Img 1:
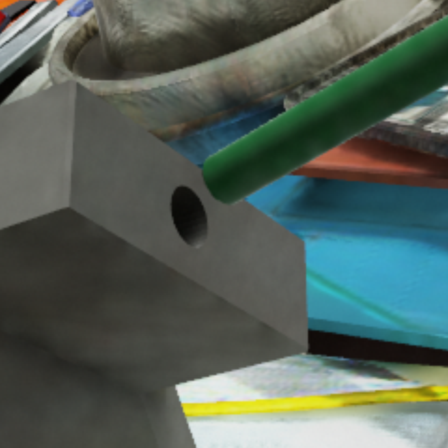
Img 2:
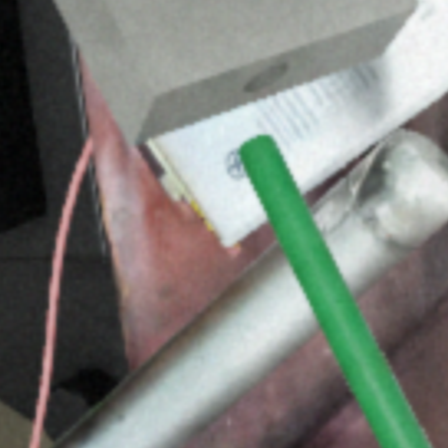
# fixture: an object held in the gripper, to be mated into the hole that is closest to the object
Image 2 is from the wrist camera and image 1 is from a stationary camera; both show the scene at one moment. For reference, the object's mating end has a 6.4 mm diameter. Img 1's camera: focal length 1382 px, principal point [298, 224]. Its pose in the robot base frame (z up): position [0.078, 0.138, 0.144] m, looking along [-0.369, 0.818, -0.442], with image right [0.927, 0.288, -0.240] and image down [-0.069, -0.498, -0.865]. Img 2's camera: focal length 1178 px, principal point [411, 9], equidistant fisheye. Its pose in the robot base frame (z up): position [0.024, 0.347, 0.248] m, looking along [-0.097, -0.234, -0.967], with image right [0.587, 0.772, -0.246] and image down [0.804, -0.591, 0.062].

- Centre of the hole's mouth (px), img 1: [189, 216]
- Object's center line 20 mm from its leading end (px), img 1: [348, 107]
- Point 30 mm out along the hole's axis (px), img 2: [360, 234]
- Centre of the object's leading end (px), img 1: [218, 182]
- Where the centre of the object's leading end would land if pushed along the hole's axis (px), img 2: [226, 95]
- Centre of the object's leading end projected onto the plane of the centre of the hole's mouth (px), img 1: [154, 203]
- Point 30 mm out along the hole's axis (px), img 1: [398, 150]
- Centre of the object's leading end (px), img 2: [254, 144]
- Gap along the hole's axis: 9.4 mm

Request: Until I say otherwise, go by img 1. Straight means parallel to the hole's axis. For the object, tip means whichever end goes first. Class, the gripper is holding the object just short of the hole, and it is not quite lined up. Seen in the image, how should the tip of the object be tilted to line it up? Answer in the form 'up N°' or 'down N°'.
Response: up 10°

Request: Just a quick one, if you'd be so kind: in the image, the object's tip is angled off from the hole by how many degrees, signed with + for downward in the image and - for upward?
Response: +10°
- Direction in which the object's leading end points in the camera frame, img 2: [-0.45, -0.76, 0.47]
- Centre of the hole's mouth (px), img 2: [266, 78]

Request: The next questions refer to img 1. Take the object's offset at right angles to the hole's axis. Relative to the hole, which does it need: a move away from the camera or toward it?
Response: away

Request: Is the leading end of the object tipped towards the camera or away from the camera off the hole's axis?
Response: Away

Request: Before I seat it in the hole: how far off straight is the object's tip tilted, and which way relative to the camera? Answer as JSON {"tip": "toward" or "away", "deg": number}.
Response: {"tip": "away", "deg": 3}
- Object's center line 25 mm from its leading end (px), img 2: [320, 279]
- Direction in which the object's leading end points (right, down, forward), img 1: [-0.76, 0.41, 0.50]
